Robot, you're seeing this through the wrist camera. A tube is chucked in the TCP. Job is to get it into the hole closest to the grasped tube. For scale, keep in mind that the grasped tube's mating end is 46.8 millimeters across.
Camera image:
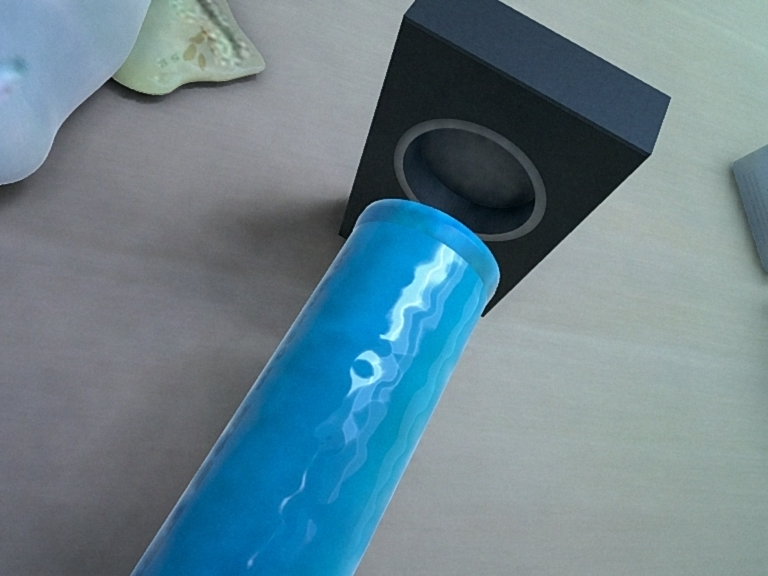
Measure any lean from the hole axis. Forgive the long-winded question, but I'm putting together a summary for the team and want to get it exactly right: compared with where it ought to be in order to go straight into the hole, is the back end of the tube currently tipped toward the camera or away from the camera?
Away
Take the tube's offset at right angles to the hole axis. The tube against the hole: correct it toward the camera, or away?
away
